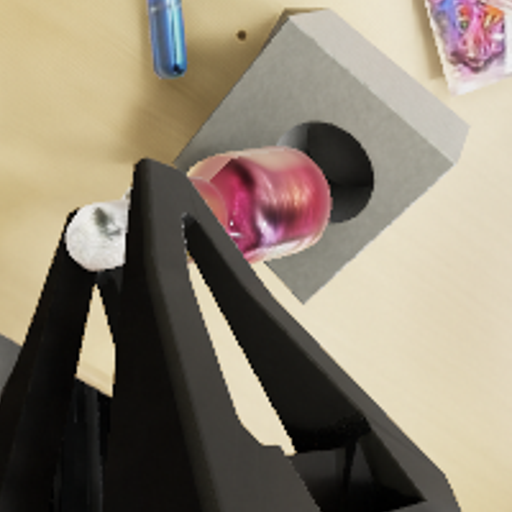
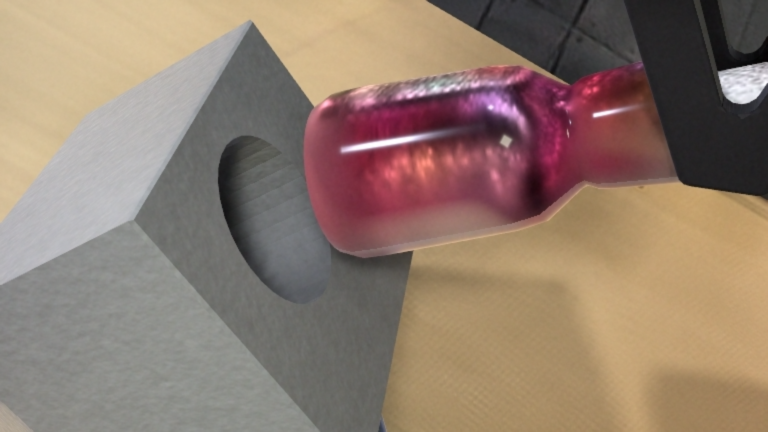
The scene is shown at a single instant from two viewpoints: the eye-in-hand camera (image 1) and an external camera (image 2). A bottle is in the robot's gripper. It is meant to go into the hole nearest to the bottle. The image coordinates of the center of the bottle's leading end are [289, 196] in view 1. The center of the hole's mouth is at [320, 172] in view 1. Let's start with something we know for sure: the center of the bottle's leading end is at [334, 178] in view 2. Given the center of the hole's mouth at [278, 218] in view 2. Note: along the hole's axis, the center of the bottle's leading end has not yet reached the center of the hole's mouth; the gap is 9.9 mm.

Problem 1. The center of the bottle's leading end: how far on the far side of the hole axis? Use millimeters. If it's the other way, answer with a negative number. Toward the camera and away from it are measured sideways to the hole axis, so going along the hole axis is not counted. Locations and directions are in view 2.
9.6

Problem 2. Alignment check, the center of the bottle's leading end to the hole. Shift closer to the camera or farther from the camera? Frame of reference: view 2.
Closer

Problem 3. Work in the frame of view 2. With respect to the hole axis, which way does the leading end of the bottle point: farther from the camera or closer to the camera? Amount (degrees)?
Closer, 3.2°

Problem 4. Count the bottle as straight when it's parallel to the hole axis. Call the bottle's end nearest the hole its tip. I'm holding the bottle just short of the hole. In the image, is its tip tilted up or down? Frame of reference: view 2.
Up

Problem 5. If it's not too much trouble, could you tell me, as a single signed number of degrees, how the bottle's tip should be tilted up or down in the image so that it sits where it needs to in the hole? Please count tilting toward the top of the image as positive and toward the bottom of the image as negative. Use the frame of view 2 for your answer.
-14.3°
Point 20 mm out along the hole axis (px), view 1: [301, 191]
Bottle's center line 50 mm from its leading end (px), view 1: [197, 215]
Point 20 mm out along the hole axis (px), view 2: [363, 178]
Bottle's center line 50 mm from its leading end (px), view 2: [585, 134]
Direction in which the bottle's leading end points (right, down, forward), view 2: [-0.93, 0.15, 0.34]
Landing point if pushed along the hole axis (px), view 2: [294, 197]
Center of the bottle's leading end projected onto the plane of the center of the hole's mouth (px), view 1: [299, 187]
